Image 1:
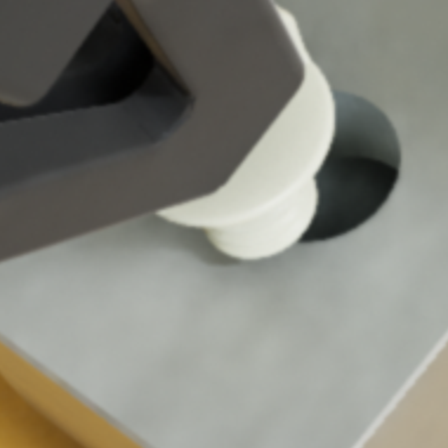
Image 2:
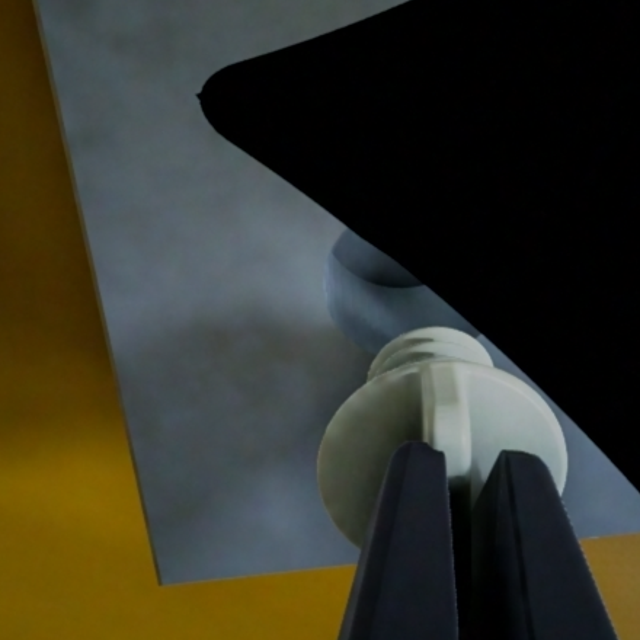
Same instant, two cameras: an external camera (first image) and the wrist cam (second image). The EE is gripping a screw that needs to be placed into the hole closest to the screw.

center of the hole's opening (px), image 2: (415, 282)
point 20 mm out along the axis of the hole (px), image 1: (268, 61)
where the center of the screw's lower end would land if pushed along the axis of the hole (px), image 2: (427, 353)
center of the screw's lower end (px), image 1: (261, 211)
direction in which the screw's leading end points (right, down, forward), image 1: [0.34, 0.44, 0.83]
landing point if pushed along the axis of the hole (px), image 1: (269, 227)
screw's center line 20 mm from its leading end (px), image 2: (450, 509)
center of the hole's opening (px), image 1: (314, 164)
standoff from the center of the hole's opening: 3.5 mm
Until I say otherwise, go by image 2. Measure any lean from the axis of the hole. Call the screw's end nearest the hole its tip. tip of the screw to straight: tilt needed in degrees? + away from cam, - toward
-3°
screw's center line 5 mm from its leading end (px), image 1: (249, 185)
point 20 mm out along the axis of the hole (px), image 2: (437, 408)
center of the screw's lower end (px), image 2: (431, 374)
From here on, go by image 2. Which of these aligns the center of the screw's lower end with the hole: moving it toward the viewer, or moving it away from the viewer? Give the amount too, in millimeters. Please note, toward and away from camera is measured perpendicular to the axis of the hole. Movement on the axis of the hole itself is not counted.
toward, 7.9 mm
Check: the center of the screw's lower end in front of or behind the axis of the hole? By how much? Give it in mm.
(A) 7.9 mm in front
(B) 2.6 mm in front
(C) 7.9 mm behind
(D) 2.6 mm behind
C
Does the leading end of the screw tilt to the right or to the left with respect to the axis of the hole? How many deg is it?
right, 1°
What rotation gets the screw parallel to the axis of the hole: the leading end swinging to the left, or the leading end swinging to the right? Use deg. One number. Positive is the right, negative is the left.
-1
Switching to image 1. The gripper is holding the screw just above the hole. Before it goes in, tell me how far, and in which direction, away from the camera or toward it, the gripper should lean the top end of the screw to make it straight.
2 degrees, toward the camera
